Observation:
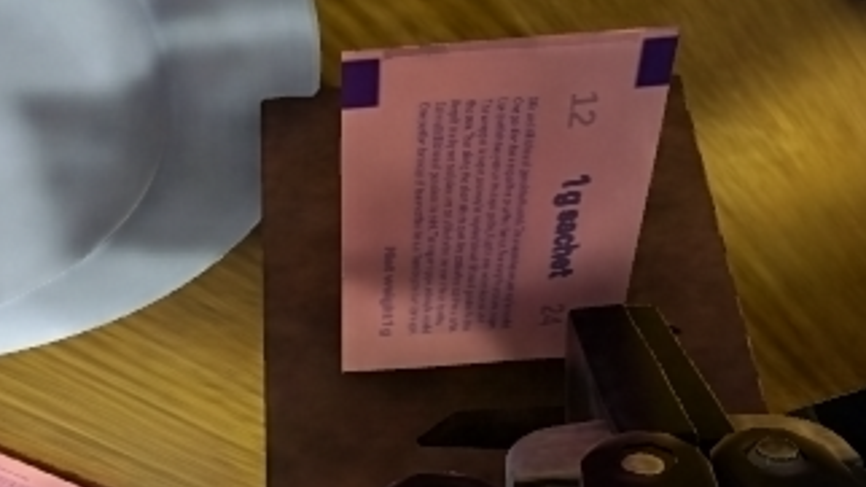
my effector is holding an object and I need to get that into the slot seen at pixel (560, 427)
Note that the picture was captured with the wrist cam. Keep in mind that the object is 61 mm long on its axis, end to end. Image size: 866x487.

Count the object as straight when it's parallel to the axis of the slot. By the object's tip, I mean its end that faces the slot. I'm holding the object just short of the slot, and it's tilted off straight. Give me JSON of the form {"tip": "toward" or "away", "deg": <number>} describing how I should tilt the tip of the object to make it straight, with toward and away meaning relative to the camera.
{"tip": "away", "deg": 2}
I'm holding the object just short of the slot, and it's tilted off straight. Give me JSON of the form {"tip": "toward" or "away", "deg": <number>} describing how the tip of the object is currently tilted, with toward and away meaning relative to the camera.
{"tip": "toward", "deg": 2}
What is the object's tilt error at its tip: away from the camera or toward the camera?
The tip is off by 2° toward the camera.
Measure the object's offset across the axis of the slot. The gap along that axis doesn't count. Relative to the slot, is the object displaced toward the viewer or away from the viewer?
Away from the viewer
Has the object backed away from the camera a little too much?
Yes
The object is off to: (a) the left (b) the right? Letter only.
a
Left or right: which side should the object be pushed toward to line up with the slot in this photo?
right
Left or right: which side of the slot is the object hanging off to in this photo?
left
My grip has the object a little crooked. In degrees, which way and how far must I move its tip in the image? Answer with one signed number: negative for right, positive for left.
2°
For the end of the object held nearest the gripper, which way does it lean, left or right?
left
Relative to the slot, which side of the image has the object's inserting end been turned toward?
Right
